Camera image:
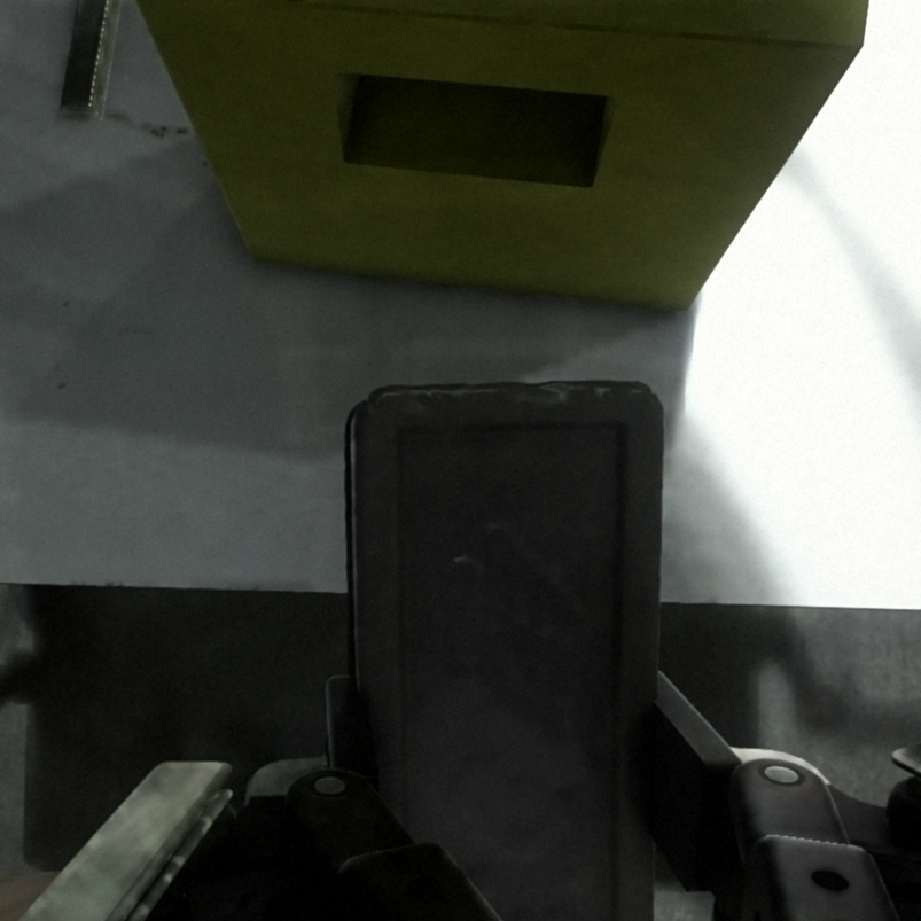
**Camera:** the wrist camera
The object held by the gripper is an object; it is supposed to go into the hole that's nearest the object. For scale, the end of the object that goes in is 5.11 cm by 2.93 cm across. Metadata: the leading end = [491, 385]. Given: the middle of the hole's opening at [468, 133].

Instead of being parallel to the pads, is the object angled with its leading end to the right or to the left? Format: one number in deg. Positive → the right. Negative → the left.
-1
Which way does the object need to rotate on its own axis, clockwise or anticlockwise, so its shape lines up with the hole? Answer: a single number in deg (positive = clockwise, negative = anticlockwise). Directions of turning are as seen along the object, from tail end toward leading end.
-8
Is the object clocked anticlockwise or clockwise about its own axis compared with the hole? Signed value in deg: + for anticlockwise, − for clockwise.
-8
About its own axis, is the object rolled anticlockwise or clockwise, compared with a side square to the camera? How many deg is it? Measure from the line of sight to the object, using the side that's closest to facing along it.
10 degrees clockwise
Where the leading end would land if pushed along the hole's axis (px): [537, 95]
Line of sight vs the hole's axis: 59 degrees
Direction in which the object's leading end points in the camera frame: [-0.03, -0.99, -0.12]
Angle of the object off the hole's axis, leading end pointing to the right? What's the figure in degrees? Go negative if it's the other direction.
-10
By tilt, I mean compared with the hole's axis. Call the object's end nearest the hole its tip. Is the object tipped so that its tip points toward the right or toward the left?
Its tip points toward the left.
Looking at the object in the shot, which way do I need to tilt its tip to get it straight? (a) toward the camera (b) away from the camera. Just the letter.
b
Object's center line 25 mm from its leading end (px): [492, 530]
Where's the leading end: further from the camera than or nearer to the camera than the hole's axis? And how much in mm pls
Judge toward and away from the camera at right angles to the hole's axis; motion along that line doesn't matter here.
14 mm nearer
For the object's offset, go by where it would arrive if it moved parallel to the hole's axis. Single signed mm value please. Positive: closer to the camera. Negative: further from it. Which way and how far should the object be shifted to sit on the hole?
-14
